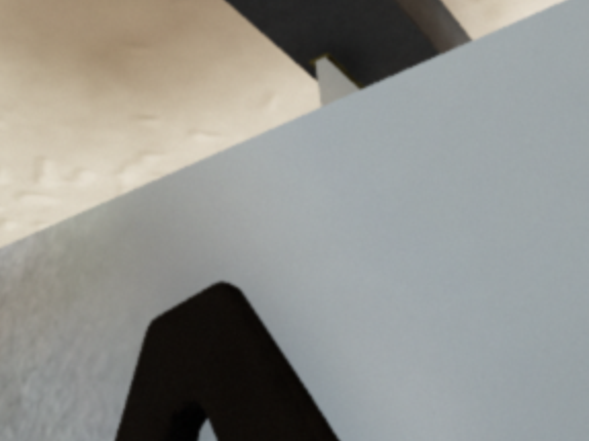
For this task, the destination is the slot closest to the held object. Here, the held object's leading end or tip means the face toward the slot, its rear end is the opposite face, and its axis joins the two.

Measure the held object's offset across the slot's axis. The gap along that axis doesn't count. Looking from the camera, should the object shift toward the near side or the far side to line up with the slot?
Far side
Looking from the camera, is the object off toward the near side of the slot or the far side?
Near side
